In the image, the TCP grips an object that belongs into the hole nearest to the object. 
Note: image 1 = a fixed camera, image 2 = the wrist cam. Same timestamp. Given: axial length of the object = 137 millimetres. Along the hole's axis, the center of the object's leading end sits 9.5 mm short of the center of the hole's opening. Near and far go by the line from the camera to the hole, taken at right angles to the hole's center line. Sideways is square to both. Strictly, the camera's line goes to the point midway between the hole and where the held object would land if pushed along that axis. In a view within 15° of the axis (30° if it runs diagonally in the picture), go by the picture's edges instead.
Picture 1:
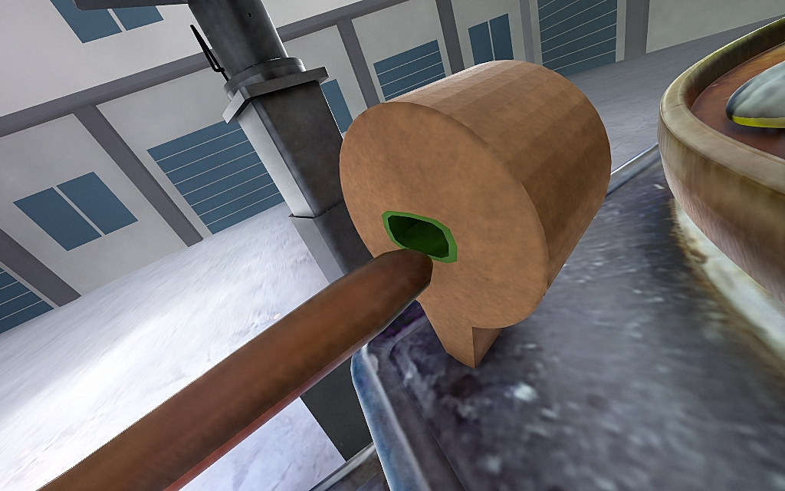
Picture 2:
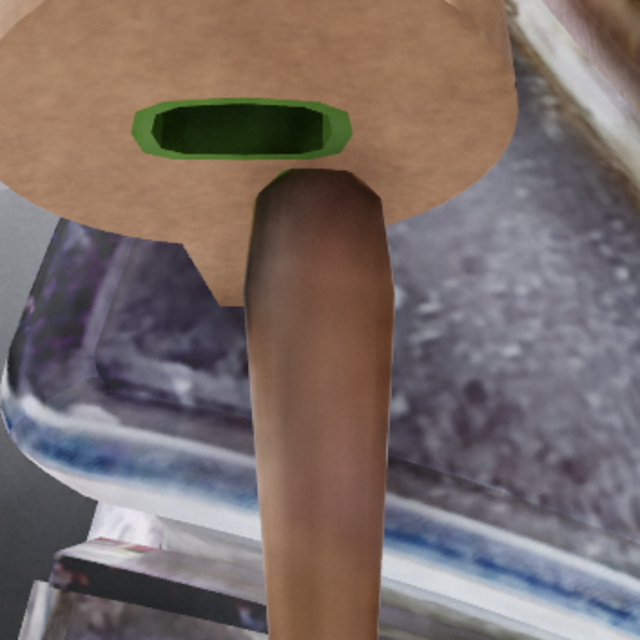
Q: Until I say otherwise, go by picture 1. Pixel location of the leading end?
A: x=419, y=256

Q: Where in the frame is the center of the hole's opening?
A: x=415, y=235

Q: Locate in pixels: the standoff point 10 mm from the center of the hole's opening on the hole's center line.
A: x=394, y=253

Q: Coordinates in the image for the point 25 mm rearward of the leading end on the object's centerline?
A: x=345, y=311

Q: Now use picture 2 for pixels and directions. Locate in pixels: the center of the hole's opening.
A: x=242, y=130

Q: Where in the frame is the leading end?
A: x=318, y=173

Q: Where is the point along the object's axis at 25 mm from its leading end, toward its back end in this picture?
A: x=320, y=312

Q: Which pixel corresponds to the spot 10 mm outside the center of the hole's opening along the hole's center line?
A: x=241, y=181

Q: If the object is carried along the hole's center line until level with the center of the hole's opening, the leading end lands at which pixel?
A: x=317, y=125

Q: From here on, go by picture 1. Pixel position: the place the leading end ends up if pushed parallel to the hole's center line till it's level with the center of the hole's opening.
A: x=440, y=237

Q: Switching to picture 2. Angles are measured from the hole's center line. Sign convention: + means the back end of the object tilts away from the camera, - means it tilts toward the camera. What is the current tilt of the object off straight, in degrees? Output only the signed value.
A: -5

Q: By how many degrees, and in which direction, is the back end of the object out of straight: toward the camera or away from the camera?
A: 5°, toward the camera

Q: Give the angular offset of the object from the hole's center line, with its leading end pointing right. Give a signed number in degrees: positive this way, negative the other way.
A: 0

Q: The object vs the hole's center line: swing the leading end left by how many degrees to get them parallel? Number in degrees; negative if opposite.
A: 0

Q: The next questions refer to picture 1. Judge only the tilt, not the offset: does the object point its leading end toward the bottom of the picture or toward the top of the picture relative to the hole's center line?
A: down

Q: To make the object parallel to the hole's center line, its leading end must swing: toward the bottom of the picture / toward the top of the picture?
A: up
